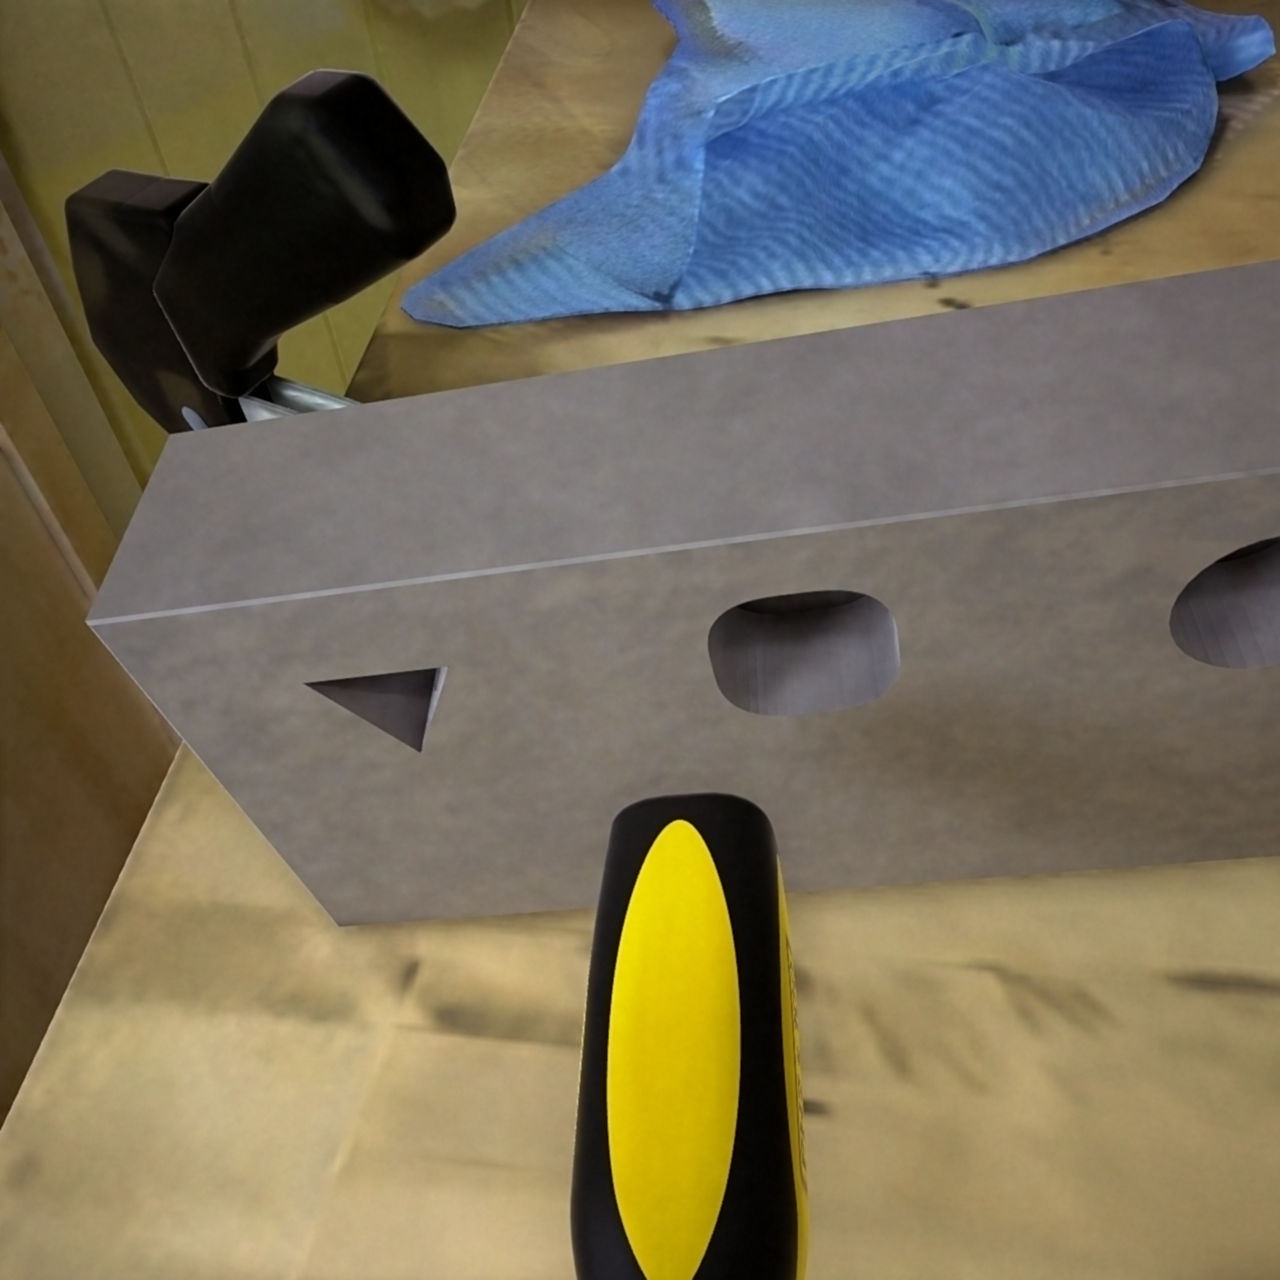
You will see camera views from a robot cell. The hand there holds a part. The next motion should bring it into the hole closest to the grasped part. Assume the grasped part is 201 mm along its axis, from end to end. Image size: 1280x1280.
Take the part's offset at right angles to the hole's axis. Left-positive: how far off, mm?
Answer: 16.7 mm
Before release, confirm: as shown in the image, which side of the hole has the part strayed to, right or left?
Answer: Left
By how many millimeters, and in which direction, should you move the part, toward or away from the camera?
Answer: 4.5 mm toward the camera
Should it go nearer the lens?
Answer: Yes
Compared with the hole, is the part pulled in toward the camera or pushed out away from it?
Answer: Pushed out
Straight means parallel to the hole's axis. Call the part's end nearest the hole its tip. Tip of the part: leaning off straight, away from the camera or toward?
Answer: Toward
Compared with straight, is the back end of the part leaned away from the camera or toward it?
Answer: Away from the camera
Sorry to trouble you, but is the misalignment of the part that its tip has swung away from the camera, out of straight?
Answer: No
